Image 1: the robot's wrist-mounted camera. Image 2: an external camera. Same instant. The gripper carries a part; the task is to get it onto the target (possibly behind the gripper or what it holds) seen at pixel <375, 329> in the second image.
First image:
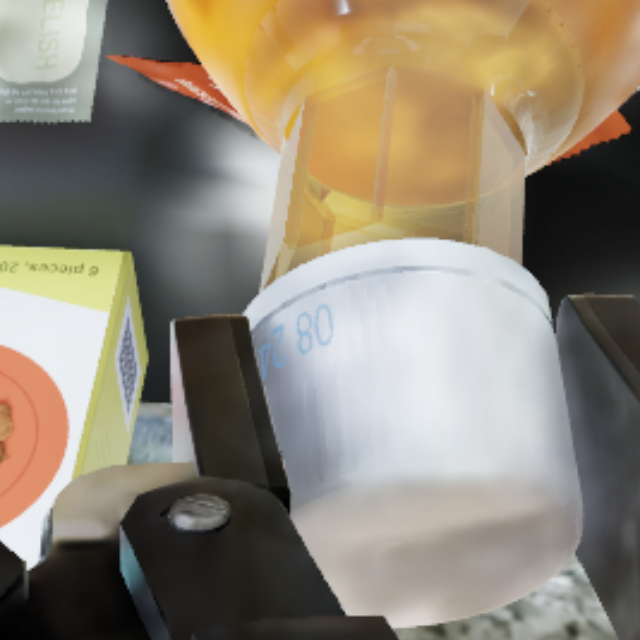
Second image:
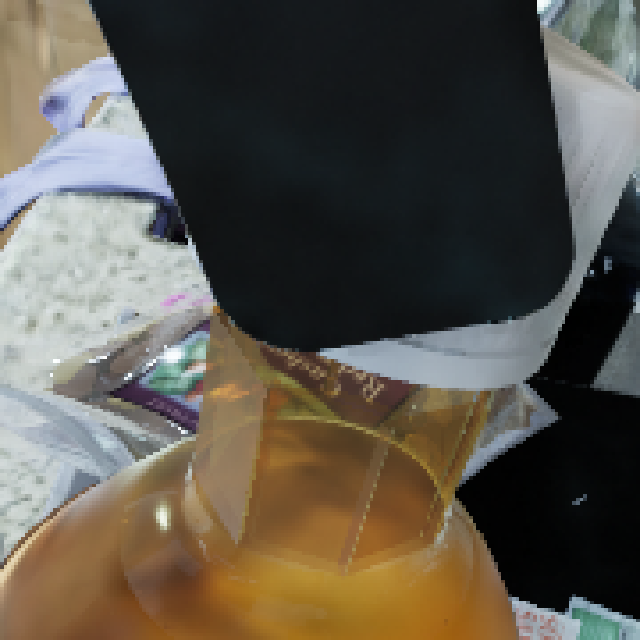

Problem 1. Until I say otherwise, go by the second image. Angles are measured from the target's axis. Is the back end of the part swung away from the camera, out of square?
Yes
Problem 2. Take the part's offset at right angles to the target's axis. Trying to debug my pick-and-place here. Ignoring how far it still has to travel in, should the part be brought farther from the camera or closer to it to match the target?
Closer
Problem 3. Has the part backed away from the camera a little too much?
Yes
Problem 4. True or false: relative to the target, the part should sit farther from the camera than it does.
False
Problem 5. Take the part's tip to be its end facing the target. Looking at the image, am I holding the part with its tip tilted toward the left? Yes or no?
Yes
